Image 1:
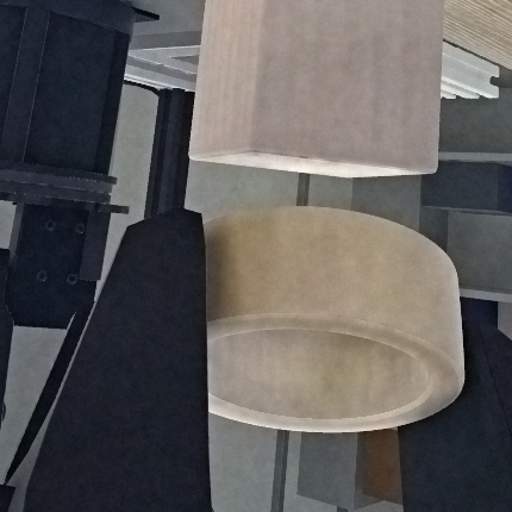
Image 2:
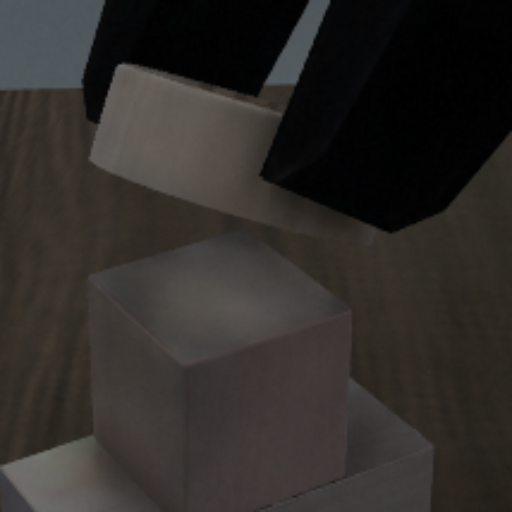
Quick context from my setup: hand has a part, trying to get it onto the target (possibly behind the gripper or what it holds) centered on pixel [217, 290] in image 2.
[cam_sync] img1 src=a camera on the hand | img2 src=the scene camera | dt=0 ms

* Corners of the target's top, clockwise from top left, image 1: (184, 159), (249, 150), (442, 175), (350, 179)
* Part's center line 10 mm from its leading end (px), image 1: (308, 347)
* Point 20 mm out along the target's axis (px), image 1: (294, 308)
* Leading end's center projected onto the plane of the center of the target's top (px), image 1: (320, 168)
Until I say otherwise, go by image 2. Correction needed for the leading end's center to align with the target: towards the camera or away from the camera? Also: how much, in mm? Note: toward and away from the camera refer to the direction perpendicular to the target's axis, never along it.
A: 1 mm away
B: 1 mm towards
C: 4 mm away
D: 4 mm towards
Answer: A
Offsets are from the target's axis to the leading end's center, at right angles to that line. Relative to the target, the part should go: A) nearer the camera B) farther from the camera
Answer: B
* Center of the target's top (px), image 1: (306, 167)
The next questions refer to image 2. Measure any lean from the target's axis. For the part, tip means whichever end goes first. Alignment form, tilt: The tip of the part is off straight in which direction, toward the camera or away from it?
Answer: The tip is off straight by 23° toward the camera.
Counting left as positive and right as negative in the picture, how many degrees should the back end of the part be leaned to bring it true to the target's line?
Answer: 17°
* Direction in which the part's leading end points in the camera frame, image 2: [-0.28, 0.95, 0.12]
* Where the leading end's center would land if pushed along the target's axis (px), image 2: (228, 295)
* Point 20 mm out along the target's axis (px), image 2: (217, 170)
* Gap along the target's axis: 16 mm
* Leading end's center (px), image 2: (229, 200)
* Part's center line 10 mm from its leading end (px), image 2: (249, 133)
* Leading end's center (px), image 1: (311, 278)
